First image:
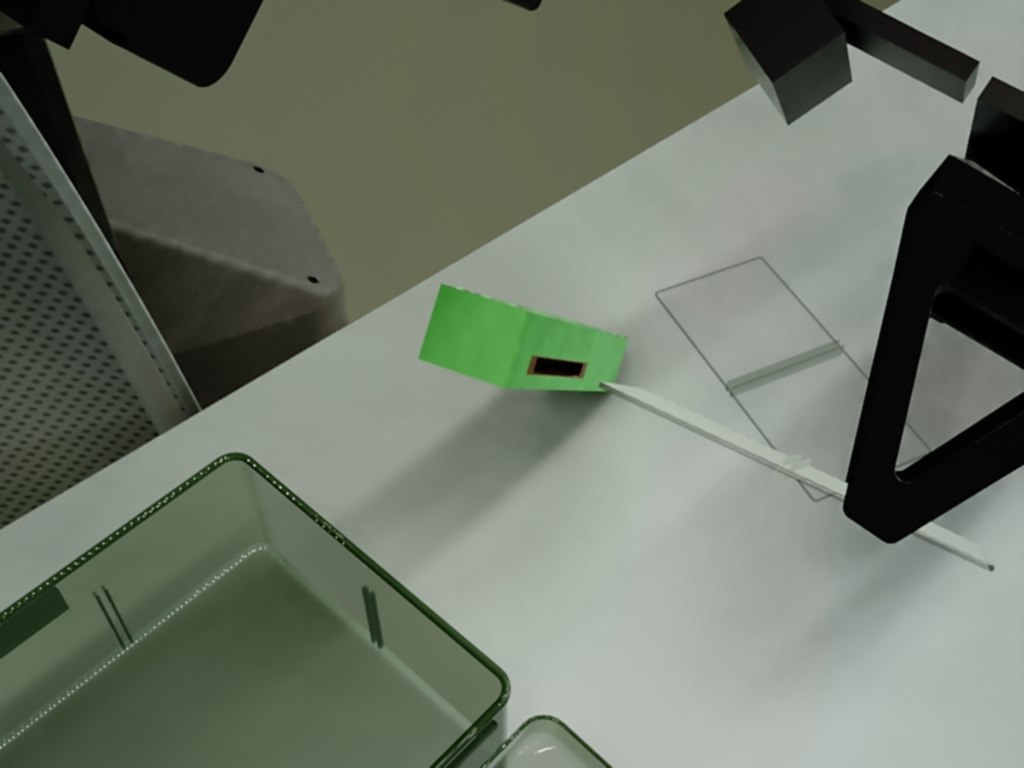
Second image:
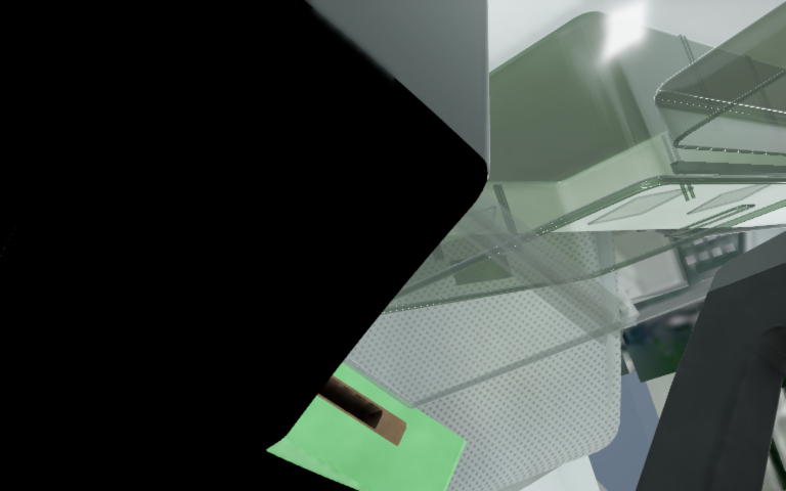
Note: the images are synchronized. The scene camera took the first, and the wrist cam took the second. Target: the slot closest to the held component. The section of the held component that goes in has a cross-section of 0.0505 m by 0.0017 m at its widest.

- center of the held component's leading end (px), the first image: [620, 387]
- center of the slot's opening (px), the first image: [560, 368]
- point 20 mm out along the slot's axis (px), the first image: [623, 389]
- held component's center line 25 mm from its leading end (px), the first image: [698, 423]
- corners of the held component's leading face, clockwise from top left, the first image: [599, 381], [641, 387], [639, 392], [596, 386]
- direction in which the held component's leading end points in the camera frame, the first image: [-0.85, -0.41, 0.32]
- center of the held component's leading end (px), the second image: [306, 334]
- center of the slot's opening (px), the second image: [274, 353]
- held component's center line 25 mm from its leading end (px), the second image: [374, 291]
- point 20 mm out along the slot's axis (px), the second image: [308, 331]
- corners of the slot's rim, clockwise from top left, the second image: [168, 272], [383, 410], [374, 428], [156, 290]
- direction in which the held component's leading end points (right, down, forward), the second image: [-0.52, 0.36, 0.78]
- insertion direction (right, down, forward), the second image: [-0.43, 0.31, 0.85]
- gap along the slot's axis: 19.3 mm
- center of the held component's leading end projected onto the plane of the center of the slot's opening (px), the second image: [274, 354]
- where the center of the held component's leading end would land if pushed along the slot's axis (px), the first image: [560, 367]

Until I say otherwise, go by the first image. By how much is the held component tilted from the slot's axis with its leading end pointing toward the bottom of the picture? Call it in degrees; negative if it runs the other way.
-7

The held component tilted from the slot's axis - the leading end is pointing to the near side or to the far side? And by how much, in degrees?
far side, 3°

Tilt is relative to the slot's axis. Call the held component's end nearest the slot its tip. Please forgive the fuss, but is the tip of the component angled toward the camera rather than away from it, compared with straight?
No
